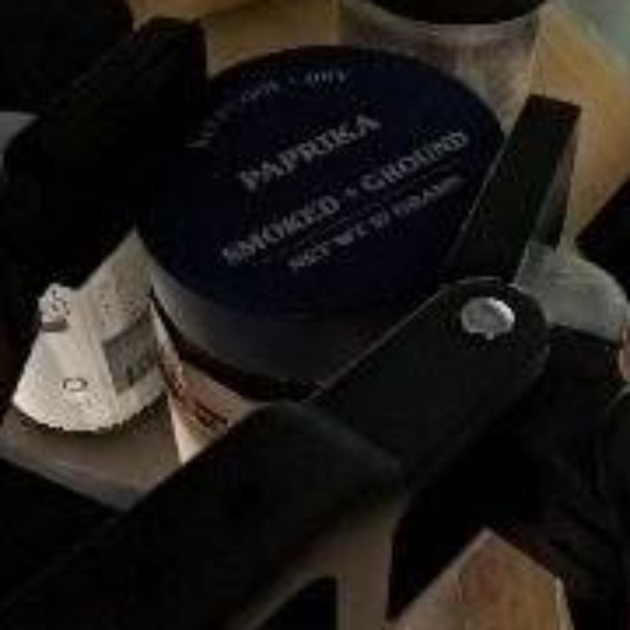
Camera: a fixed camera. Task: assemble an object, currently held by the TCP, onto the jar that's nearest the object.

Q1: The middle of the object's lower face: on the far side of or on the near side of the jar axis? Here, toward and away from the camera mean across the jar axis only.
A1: far side

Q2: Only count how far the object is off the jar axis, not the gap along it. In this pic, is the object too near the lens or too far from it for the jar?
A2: Too far

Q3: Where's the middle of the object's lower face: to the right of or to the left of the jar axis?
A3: right

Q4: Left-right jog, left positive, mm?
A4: 3 mm

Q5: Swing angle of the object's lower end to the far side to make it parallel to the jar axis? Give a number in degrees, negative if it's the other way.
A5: 2.6

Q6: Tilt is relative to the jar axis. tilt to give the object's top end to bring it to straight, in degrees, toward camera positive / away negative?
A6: +2.6°

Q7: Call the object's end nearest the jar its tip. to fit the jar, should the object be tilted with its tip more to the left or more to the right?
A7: left

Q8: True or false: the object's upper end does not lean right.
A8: true
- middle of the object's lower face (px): [327, 229]
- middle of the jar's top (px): [305, 270]
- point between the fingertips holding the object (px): [361, 107]
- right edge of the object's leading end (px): [508, 222]
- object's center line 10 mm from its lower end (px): [321, 179]
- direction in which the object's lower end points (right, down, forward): [0.09, 0.63, 0.77]
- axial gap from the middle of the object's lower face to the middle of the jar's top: 6 mm
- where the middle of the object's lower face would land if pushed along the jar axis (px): [326, 255]
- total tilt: 5.9 degrees
